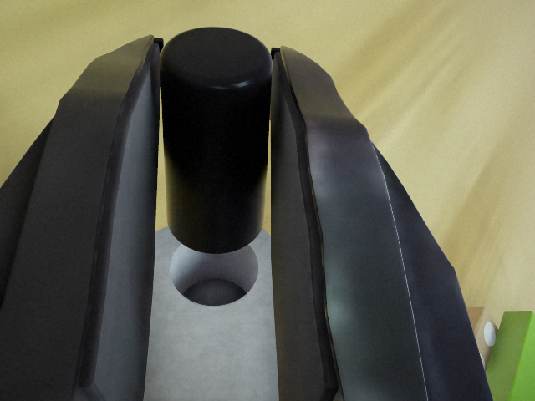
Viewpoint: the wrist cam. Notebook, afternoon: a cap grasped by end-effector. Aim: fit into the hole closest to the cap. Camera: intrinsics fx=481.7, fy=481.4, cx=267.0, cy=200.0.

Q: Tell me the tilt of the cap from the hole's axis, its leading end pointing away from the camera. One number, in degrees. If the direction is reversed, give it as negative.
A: -1
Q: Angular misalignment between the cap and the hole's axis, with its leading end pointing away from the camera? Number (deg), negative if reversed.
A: -1
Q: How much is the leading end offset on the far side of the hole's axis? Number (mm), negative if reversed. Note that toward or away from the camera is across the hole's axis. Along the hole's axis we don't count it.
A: -1.9
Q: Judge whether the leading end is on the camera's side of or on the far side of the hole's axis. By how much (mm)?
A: Camera's side, 1.9 mm
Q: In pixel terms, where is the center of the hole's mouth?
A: (214, 266)
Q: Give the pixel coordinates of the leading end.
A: (216, 215)
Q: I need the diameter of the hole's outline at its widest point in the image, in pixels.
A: 89 px
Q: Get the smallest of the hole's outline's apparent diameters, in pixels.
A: 74 px
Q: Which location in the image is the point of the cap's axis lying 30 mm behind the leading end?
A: (216, 55)
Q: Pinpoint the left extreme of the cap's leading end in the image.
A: (166, 215)
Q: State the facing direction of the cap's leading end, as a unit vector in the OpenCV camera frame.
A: [-0.08, 0.67, 0.73]
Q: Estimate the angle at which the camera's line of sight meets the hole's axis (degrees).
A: 33 degrees
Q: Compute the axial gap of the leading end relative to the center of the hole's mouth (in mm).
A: 18.3 mm
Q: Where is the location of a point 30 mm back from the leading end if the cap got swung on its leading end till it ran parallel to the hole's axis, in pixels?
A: (216, 58)
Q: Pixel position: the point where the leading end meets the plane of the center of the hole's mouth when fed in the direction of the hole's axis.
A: (216, 274)
